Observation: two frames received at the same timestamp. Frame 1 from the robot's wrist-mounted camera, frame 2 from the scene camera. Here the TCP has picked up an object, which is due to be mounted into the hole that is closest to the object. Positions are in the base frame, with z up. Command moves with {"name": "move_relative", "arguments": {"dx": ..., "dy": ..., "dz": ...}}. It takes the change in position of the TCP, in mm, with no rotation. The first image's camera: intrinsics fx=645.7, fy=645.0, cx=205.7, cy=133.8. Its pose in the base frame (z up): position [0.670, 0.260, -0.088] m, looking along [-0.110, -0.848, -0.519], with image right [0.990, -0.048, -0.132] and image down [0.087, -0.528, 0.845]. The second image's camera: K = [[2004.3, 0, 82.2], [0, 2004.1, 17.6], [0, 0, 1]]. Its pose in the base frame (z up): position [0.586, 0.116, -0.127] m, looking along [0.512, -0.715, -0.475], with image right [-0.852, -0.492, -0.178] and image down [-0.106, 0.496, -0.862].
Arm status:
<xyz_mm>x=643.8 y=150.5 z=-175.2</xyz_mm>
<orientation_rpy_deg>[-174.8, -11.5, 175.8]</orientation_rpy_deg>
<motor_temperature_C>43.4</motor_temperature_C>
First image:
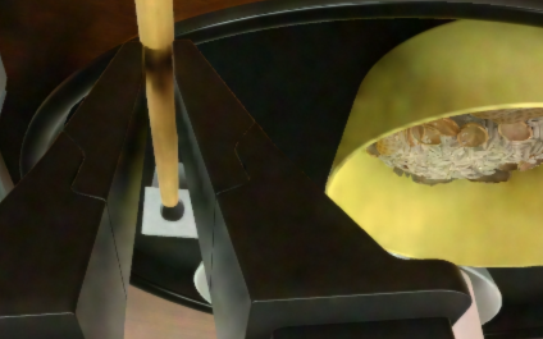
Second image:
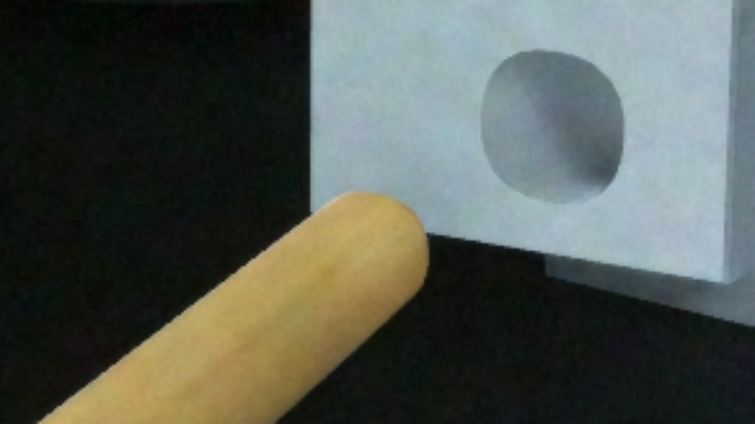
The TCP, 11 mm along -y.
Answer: {"name": "move_relative", "arguments": {"dx": 0.0, "dy": -11.0, "dz": 0.0}}
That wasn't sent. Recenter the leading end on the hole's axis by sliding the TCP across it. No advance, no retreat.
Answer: {"name": "move_relative", "arguments": {"dx": 0.6, "dy": -1.0, "dz": 2.3}}
